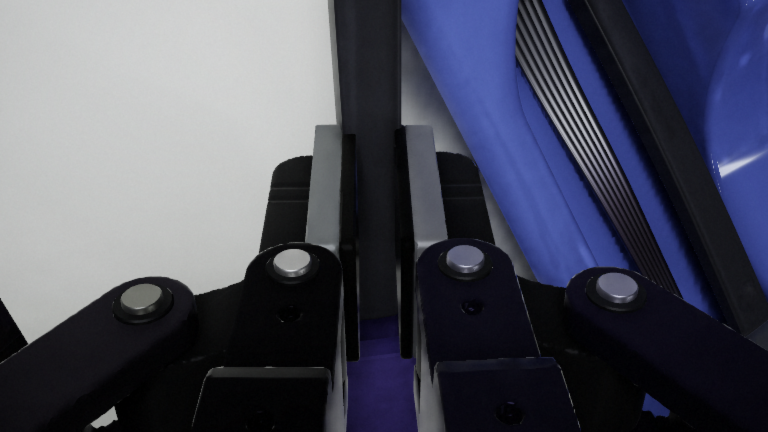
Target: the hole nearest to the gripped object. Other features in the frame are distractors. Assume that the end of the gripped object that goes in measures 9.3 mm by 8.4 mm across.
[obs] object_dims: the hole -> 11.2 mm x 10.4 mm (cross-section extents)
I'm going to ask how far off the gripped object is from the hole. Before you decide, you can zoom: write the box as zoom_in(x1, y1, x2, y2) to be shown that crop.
zoom_in(210, 100, 480, 370)
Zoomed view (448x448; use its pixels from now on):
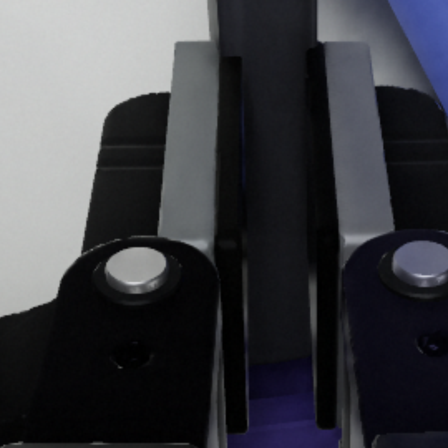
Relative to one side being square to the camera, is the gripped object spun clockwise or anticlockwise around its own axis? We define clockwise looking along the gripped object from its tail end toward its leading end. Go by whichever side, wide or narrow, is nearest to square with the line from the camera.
Anticlockwise
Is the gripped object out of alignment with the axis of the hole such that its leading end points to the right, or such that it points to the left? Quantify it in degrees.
Right, 1 deg
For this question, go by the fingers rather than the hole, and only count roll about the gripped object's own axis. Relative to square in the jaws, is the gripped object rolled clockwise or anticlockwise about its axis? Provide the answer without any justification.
Anticlockwise
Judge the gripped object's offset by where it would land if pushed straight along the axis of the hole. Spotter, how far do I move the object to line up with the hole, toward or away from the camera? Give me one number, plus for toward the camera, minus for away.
+1.0 mm
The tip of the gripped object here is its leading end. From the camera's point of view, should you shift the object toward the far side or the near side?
The near side
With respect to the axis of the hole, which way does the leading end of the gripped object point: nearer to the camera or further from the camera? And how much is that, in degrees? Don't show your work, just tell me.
Further, 1 deg
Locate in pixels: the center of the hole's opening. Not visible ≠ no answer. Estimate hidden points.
x=272, y=369
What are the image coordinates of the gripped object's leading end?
x=270, y=343
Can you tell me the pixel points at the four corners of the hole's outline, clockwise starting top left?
x=218, y=349, x=310, y=338, x=328, y=390, x=231, y=402
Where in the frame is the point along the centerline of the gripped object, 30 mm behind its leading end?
x=263, y=112
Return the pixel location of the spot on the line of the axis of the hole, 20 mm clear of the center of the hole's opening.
x=269, y=222
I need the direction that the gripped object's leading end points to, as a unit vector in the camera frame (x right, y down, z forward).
[0.02, 0.87, 0.50]
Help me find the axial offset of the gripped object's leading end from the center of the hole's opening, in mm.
3.0 mm
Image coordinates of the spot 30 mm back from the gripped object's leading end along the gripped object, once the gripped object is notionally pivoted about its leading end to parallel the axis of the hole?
x=265, y=111
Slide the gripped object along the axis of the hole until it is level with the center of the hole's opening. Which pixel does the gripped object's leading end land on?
x=271, y=364
